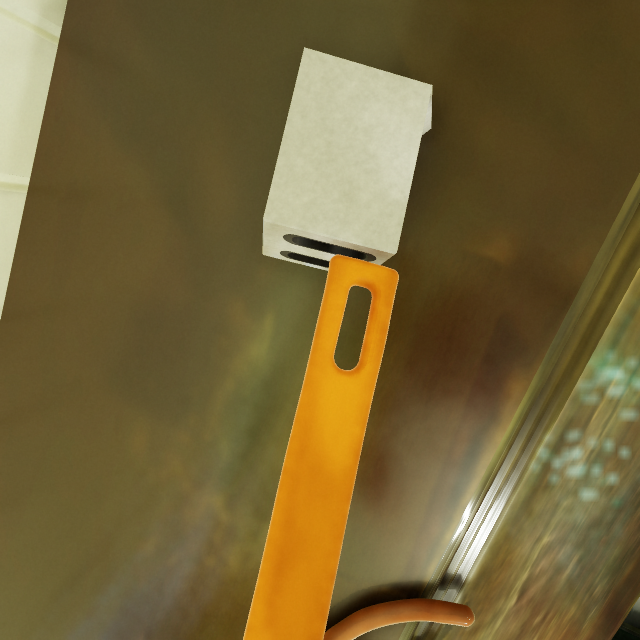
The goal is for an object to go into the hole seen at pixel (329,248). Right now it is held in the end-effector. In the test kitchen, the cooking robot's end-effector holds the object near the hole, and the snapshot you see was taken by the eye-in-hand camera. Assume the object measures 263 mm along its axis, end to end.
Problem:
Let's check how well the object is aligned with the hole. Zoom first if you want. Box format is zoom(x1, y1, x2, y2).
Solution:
zoom(190, 190, 520, 520)
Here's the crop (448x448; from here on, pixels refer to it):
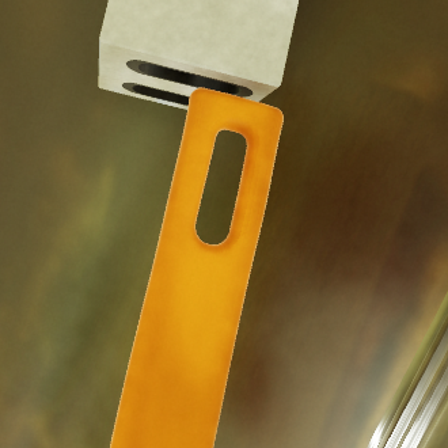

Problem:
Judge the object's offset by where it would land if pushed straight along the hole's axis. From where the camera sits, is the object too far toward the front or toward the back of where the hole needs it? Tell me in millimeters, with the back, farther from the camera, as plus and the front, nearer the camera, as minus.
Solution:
-8.1 mm

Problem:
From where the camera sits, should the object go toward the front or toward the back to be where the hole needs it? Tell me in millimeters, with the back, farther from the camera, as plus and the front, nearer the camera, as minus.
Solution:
+8.1 mm

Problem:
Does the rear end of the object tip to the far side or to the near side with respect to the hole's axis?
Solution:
near side

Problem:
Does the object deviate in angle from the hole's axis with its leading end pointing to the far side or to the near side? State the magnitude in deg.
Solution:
8° to the far side

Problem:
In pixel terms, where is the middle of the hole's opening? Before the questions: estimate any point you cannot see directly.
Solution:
(189, 79)

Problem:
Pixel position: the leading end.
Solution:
(239, 97)

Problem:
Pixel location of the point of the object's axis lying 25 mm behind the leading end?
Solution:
(215, 206)

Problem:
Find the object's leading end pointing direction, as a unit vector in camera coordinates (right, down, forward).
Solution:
[0.22, -0.95, 0.23]

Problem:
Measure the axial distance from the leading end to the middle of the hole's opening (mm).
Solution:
3.6

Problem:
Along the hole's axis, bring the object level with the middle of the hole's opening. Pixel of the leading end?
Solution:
(242, 82)

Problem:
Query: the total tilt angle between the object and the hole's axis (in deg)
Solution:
8
